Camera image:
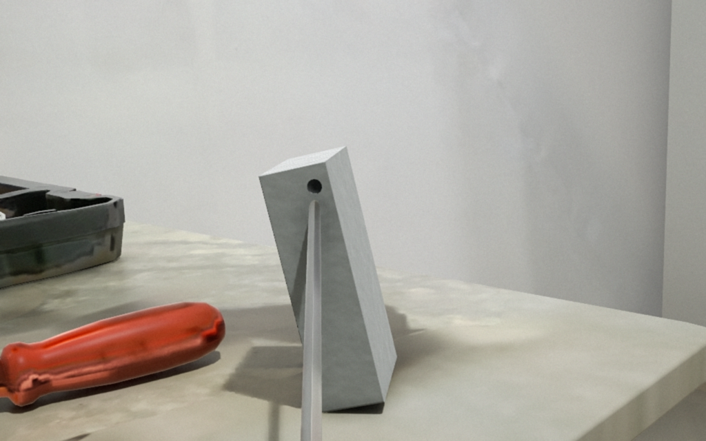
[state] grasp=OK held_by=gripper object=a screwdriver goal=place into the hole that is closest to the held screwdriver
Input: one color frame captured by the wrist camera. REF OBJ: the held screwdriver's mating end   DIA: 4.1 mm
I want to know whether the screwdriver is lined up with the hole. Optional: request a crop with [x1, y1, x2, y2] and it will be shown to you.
[250, 150, 350, 250]
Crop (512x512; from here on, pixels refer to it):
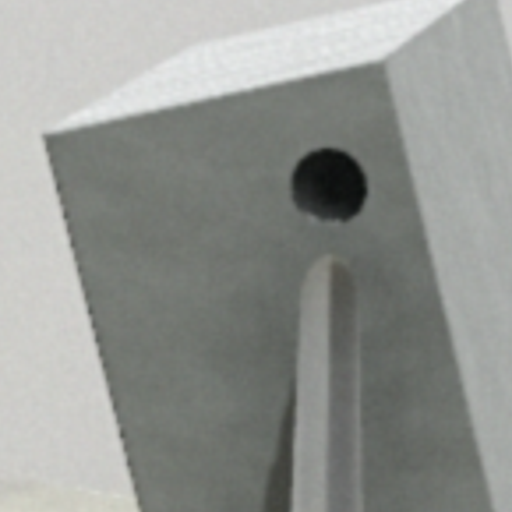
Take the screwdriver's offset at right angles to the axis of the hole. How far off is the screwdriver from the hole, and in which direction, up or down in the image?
5.4 mm down
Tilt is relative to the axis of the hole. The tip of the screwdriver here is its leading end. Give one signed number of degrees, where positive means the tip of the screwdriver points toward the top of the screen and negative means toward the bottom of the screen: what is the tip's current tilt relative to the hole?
8
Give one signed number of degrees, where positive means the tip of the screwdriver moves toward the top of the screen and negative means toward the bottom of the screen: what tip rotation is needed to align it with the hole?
-8
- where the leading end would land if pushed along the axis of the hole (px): (331, 263)
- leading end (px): (330, 263)
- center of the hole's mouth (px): (328, 186)
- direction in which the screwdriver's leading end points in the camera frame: [-0.04, -0.33, 0.94]
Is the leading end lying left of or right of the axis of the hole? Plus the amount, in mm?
0.1 mm right
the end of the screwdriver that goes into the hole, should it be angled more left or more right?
right
